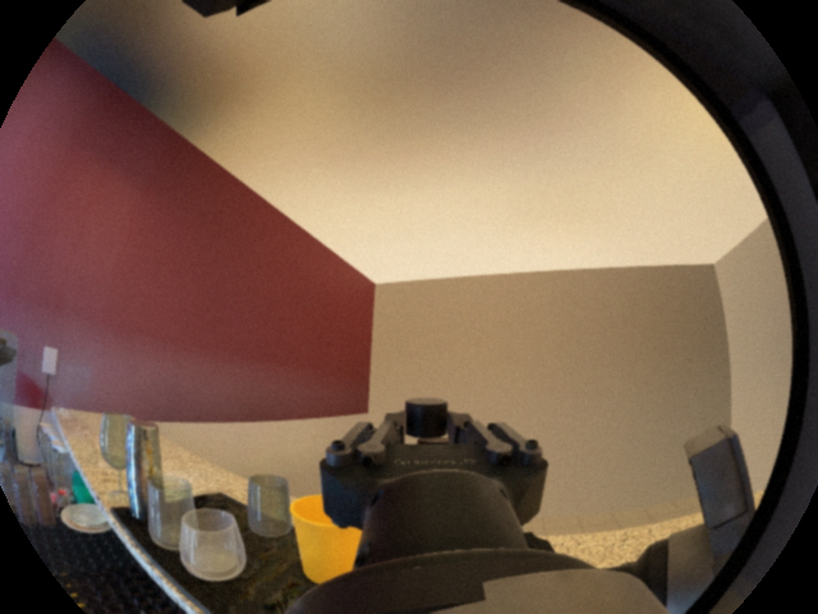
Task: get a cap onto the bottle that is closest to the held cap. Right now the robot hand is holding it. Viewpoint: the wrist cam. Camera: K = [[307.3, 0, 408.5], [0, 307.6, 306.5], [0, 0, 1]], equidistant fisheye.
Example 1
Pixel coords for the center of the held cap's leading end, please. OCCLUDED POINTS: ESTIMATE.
[425, 432]

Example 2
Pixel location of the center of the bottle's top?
[435, 439]

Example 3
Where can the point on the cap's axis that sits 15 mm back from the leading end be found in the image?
[426, 412]

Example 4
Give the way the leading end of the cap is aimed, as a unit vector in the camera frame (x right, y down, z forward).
[-0.02, 0.99, -0.13]

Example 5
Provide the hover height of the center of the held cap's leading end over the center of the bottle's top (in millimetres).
6.0

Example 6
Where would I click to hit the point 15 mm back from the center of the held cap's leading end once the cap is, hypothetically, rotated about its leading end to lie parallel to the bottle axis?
[426, 412]

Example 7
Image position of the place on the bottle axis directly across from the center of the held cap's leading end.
[436, 431]

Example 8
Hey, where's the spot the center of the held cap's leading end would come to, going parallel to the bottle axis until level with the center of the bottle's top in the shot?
[425, 440]

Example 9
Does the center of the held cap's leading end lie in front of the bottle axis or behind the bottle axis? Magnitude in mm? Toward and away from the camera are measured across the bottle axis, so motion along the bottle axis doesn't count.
Can't tell exactly from this view: probably between 25.0 mm in front and 0.0 mm. I'd look again from closer, or from another side.

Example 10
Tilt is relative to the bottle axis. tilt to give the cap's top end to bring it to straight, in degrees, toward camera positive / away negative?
-8°

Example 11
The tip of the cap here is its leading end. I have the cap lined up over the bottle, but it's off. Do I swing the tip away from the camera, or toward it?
Toward the camera.

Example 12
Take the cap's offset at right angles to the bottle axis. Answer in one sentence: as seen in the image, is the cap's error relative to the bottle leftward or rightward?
Its error is leftward.

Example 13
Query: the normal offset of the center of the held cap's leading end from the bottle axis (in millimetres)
8.9

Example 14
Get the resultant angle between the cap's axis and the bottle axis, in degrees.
8
